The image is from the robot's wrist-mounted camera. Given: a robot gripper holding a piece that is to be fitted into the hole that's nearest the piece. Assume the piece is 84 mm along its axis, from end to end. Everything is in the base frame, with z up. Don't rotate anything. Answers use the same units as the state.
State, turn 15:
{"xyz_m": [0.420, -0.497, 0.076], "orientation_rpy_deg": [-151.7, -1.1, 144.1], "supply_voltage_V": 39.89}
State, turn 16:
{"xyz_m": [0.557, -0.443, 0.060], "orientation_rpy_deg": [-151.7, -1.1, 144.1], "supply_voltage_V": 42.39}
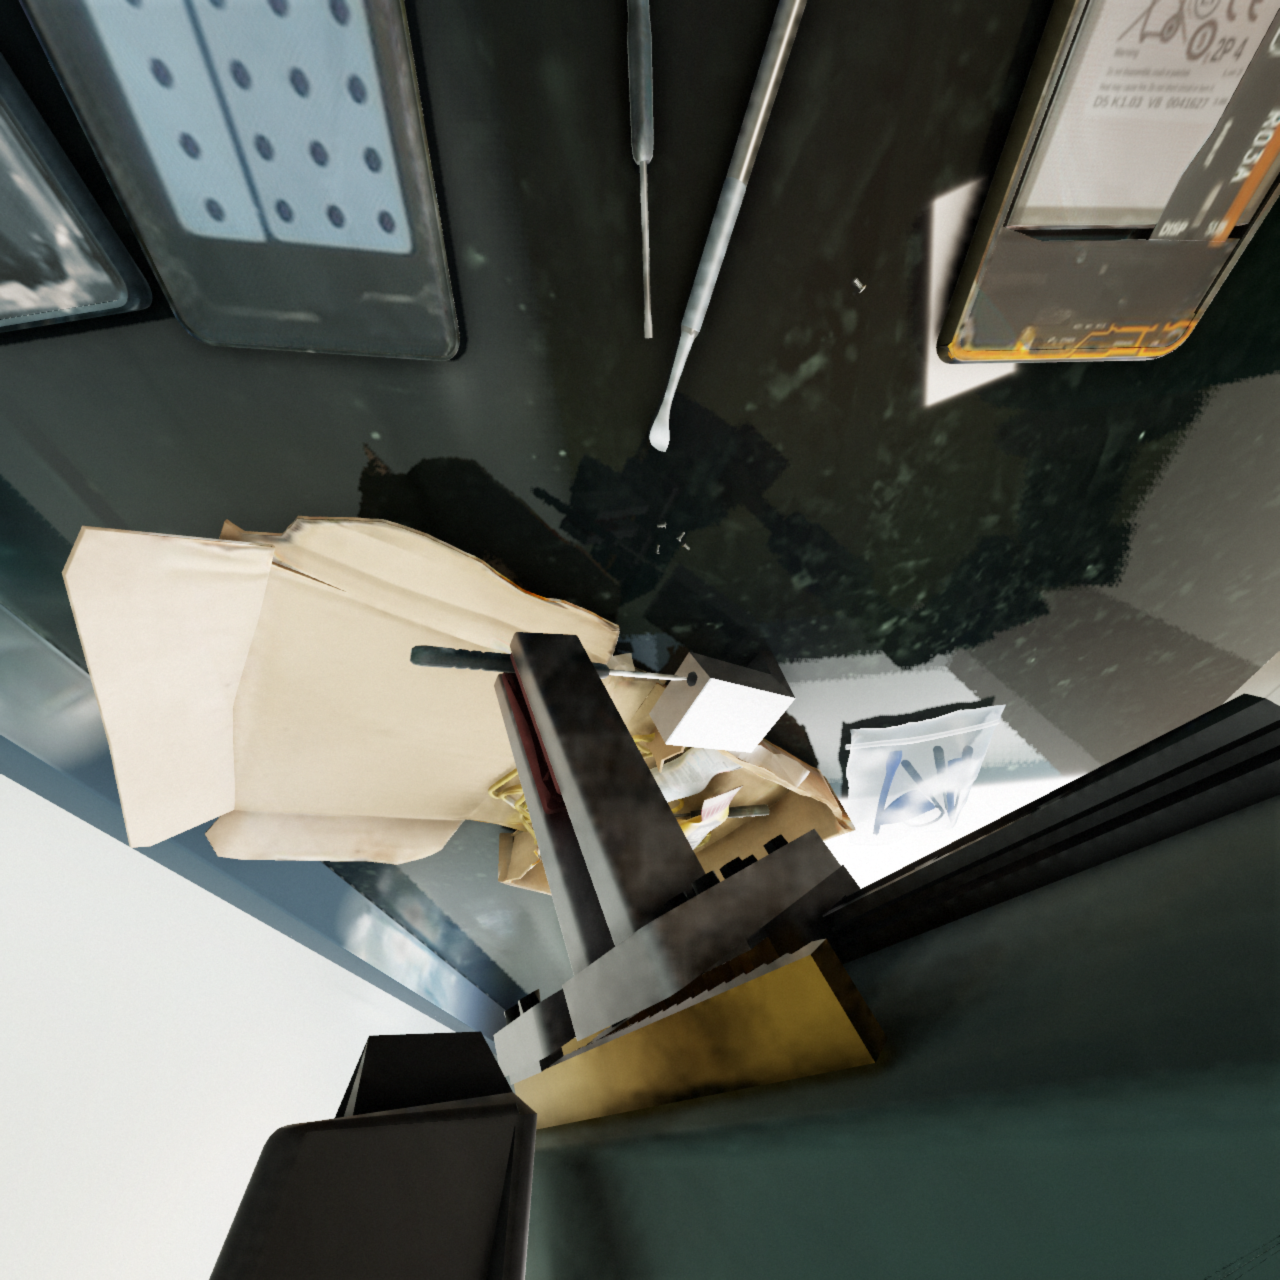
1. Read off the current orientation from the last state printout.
[-151.7, -1.1, 144.1]
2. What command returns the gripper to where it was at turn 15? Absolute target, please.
[0.420, -0.497, 0.076]
